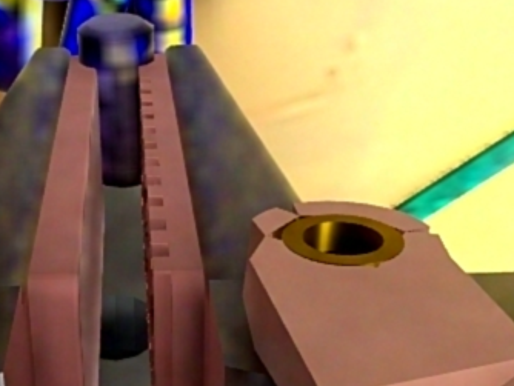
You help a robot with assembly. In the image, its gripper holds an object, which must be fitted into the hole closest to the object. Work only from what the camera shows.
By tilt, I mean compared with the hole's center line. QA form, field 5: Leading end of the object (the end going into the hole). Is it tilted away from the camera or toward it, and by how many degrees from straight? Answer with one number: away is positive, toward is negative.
-10°

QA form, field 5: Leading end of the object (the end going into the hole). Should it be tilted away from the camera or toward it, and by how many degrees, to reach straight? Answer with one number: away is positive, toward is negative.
10°

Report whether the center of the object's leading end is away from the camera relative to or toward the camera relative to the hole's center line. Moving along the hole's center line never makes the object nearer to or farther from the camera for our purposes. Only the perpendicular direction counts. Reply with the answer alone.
Away

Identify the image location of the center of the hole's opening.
(115, 326)

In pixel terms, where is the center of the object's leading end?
(123, 174)

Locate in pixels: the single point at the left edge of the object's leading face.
(87, 176)

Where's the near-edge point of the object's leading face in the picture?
(124, 191)

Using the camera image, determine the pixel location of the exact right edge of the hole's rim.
(160, 324)

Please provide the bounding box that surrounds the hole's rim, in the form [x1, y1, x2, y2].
[70, 295, 160, 360]

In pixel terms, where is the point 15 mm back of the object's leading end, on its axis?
(116, 52)

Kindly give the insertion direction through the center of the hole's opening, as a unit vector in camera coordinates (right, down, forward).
[-0.01, 0.74, 0.67]

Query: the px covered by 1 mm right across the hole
7.5

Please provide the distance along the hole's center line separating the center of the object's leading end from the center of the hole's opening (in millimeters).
24.0 mm

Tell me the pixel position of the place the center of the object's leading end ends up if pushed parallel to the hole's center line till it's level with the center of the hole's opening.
(128, 317)

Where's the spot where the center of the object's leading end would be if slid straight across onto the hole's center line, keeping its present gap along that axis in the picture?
(107, 183)
